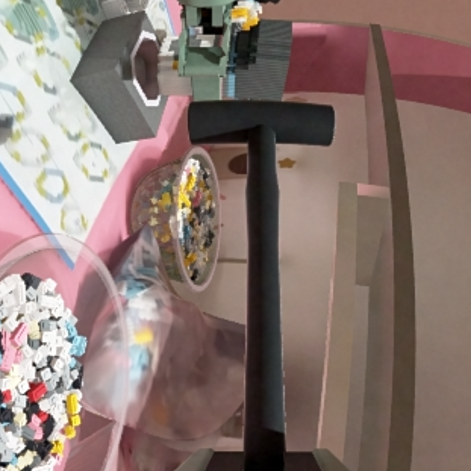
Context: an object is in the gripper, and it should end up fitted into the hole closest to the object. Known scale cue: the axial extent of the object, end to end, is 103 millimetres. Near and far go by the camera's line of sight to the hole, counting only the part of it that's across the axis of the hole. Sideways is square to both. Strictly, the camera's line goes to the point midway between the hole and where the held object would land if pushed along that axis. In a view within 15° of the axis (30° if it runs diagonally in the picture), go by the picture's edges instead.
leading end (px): (163, 66)
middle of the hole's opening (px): (150, 68)
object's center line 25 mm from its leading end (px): (192, 65)
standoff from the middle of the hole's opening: 12 mm
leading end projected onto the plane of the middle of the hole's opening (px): (150, 69)
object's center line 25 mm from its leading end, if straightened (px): (191, 62)
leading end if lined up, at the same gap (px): (163, 66)
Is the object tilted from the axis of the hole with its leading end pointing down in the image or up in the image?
up
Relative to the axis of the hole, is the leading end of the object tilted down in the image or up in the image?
up
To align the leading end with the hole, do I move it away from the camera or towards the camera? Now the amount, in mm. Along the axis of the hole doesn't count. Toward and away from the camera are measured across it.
Hard to tell from this view: somewhere between 10 mm towards and 5 mm away. I'd look again from closer, or from another side.
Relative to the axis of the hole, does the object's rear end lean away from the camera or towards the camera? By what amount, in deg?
9.6° away
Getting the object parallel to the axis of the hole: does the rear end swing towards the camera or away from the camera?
towards
